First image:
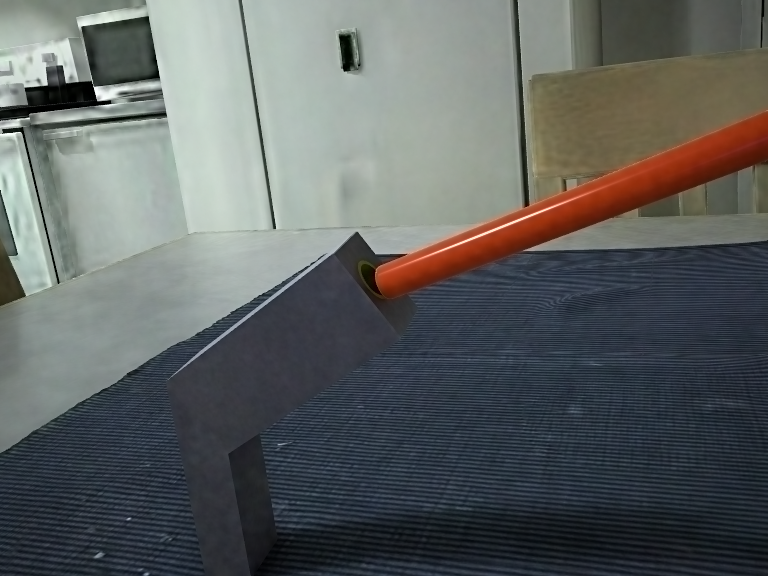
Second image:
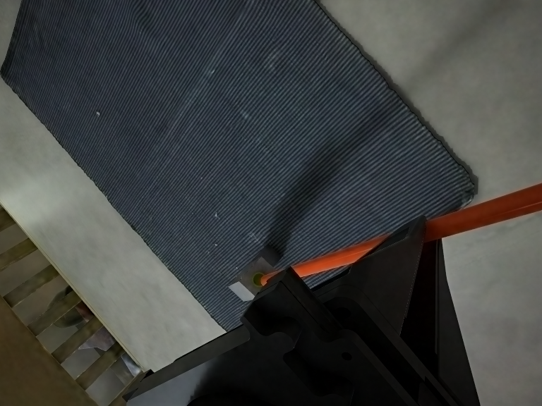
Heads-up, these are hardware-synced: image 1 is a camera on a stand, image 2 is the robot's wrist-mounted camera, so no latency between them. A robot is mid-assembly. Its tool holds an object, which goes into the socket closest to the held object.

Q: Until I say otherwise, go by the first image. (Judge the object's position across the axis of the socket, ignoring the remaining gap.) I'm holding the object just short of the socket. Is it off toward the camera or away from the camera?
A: It's off toward the camera.
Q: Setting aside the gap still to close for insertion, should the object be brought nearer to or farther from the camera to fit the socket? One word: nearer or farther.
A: farther
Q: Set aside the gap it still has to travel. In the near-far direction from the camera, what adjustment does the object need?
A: Move it farther from the camera.
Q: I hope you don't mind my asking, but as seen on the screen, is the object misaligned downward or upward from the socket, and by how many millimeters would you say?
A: Downward, 2.3 mm
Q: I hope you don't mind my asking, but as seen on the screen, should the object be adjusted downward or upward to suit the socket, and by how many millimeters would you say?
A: Upward, 2.3 mm
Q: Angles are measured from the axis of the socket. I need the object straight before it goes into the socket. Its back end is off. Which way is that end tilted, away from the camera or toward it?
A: Toward the camera.
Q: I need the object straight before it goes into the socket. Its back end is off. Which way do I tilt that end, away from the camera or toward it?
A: Away from the camera.
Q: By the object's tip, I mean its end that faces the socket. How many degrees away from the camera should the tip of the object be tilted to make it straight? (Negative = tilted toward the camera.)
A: -6°
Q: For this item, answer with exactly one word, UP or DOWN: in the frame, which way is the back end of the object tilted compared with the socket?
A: DOWN
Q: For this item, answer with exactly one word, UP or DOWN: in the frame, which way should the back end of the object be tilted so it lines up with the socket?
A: UP
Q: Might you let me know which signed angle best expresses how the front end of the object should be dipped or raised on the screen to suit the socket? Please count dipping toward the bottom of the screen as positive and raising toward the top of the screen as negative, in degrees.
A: +12°
